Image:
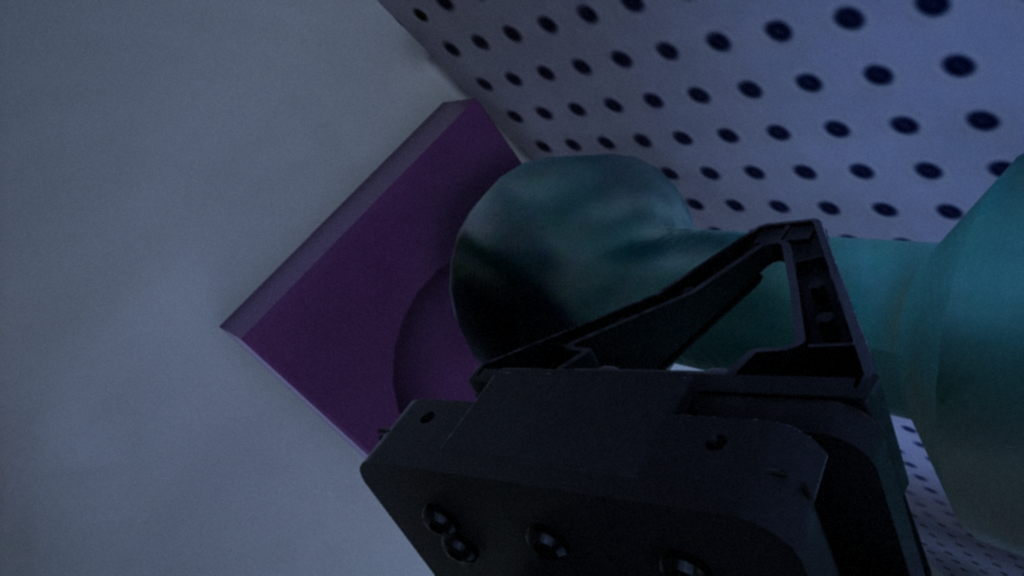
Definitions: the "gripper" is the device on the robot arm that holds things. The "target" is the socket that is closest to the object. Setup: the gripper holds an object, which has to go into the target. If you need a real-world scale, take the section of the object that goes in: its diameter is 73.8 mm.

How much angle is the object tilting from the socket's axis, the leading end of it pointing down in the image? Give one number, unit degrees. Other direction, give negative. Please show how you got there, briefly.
Leading end at [530, 273]
50 mm back along its center line: [641, 289]
If it were straight, that would be at [639, 293]
The difference has a component of 3.8 px up in the image
At about 3.56 px/mm, that's 3.8 / 3.56 = 1.1 mm
Its rear end leans asin(1.1 / 50) = 1° that way, so its leading end points down in the image
Answer: 1
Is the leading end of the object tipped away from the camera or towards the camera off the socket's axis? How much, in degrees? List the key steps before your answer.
If it were straight, the object would be seen about 38° from end-on
It's seen about 39° from end-on
Its rear end leans 39 - 38 = 1° away from the camera, so its leading end points towards the camera
Answer: towards, 1°
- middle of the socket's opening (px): [493, 357]
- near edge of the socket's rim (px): [396, 336]
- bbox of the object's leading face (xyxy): [447, 174, 601, 370]
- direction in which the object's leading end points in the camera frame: [-0.60, -0.11, 0.79]
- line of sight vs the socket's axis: 37°
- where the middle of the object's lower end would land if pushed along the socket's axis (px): [509, 269]
